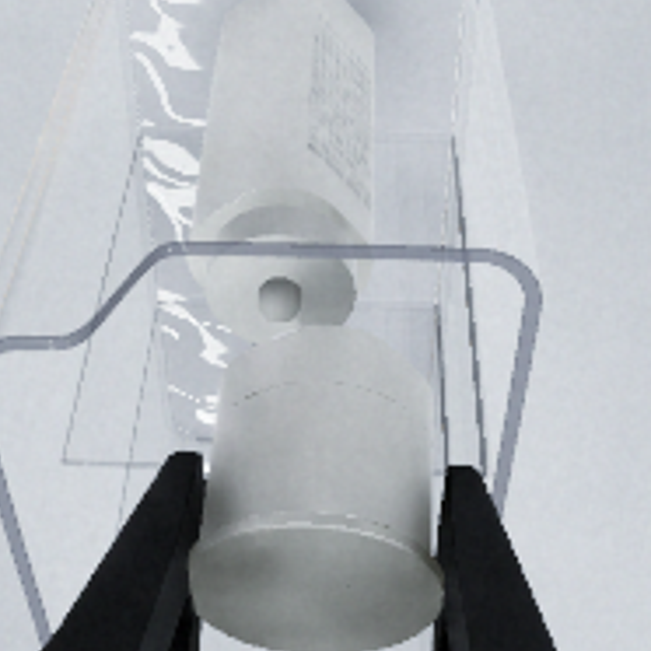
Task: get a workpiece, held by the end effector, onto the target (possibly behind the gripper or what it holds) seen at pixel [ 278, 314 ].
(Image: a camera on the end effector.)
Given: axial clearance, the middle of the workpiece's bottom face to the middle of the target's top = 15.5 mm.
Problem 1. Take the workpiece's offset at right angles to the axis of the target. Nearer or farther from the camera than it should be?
nearer
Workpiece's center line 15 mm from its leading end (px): [318, 506]
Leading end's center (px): [325, 396]
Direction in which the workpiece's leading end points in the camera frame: [0.07, -0.78, 0.63]
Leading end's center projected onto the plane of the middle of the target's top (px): [329, 303]

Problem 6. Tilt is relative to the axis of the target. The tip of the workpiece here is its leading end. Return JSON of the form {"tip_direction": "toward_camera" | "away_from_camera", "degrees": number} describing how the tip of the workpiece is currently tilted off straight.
{"tip_direction": "toward_camera", "degrees": 4}
